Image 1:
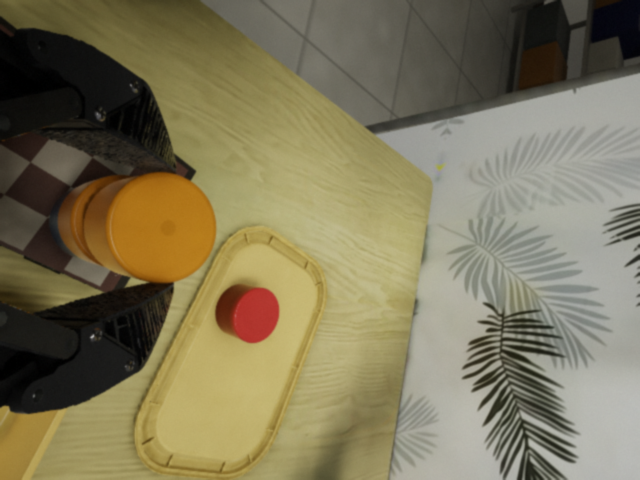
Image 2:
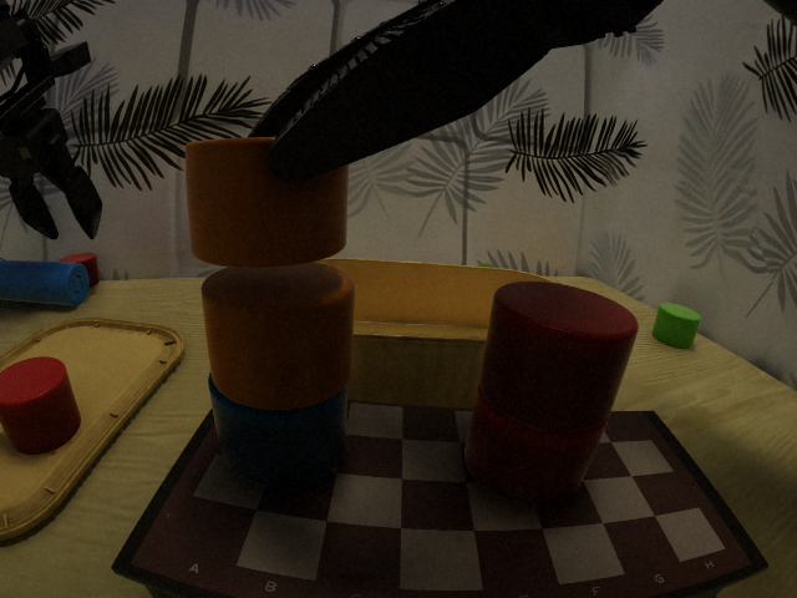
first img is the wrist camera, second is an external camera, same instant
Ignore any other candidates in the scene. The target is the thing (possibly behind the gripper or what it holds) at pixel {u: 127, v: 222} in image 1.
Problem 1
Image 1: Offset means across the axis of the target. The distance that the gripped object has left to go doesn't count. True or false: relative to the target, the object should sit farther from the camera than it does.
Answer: False

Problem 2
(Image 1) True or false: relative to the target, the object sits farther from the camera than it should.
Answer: True

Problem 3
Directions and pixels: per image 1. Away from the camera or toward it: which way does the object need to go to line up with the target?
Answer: toward

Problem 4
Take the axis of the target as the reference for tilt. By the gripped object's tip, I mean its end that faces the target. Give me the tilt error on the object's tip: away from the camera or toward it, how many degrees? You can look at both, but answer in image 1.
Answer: Toward the camera, 2°

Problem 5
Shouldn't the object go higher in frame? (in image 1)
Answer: Yes

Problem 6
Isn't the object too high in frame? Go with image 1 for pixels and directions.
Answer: No

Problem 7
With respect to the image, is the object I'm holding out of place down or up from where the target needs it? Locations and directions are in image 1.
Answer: down
